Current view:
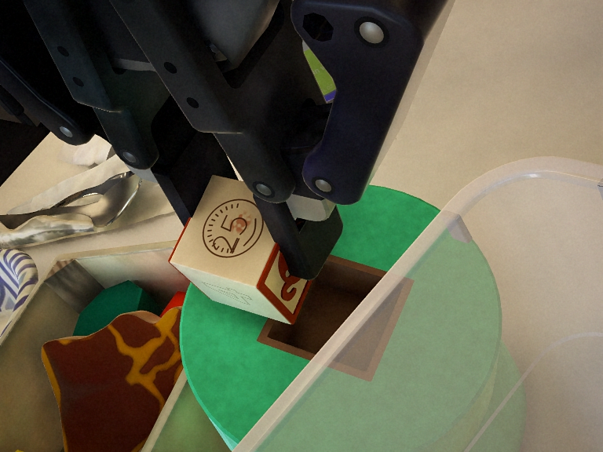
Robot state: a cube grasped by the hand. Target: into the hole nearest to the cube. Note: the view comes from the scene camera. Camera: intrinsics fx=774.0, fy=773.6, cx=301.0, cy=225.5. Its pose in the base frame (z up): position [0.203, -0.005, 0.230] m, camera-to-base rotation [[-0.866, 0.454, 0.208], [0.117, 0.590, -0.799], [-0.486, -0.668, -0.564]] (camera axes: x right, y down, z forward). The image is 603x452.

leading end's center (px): (269, 270)
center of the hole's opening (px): (336, 310)
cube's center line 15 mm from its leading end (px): (251, 249)
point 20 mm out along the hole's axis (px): (328, 276)
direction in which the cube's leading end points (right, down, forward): [0.32, 0.44, 0.84]
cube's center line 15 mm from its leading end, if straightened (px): (260, 243)
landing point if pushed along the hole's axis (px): (274, 285)
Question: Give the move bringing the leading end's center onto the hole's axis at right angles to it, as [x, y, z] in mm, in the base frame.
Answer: [-14.8, 12.9, -9.2]
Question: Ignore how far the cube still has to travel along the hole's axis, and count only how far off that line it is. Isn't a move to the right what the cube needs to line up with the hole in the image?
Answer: Yes
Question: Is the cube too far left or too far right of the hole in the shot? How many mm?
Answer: Left, 16 mm
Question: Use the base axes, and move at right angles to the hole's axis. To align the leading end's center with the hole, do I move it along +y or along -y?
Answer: +y
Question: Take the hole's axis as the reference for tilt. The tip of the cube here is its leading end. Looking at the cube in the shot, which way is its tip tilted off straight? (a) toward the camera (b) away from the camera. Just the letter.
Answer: b
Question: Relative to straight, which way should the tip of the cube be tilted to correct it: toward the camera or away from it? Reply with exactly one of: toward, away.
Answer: toward
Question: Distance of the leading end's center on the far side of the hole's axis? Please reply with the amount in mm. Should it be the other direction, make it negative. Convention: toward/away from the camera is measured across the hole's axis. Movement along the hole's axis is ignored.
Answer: 15
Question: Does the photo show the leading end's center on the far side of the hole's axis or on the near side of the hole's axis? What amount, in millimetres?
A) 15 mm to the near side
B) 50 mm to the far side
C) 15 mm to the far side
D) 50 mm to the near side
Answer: C
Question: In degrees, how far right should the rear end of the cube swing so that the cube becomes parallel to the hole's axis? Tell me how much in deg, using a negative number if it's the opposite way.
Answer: 12
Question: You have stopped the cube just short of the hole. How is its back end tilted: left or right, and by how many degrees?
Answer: Left, 12°
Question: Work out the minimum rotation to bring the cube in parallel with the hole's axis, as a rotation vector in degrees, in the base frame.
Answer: [4, -11, 5]
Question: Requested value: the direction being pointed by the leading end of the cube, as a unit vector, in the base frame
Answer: [0.10, -0.37, -0.92]
